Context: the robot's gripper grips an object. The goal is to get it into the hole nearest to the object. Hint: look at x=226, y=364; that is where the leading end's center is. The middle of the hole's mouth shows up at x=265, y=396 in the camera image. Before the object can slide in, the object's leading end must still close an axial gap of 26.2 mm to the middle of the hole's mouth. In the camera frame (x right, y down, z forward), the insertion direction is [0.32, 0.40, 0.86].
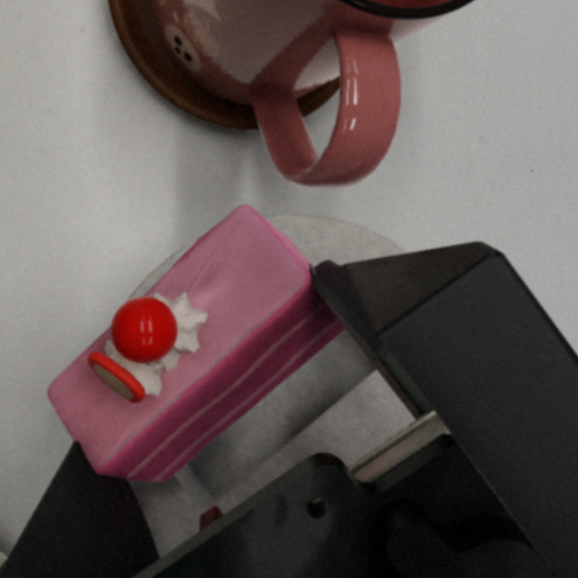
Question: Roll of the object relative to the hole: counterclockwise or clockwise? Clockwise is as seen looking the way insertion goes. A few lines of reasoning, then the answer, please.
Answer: Across its leading end, its midline runs from x=134, y=448 to x=321, y=277
Matched to the hole, that would run from x=137, y=451 to x=318, y=273
So it's rolled about 2° clockwise
So: clockwise
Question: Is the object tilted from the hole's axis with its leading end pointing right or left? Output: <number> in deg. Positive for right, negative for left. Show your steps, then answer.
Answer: Leading end at x=226, y=364
30 mm back along its center line: x=173, y=346
If it were straight, that would be at x=181, y=326
The difference has a component of 8.6 px left
At about 4.11 px/mm, that's 8.6 / 4.11 = 2.1 mm
Its back end leans asin(2.1 / 30) = 4° that way, so its leading end points right
So: 4
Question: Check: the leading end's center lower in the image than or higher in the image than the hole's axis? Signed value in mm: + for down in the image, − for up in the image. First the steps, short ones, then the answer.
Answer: Leading end at x=226, y=364, hole at x=265, y=396
Gap along the axis ≈ 26.2 mm
Pushed straight in, it lands at x=256, y=390
Its miss has a component of 6.4 px up in the image
Scale that way ≈ 3.37 px/mm
Offset = 6.4 / 3.37 = 1.9 mm
So: -1.9
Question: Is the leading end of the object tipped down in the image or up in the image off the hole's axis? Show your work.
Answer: Leading end at x=226, y=364
30 mm back along its center line: x=173, y=346
If it were straight, that would be at x=181, y=326
The difference has a component of 18.8 px down in the image
At about 4.18 px/mm, that's 18.8 / 4.18 = 4.5 mm
Its back end leans asin(4.5 / 30) = 9° that way, so its leading end points up in the image
So: up
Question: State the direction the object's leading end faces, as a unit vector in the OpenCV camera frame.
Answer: [0.38, 0.25, 0.89]
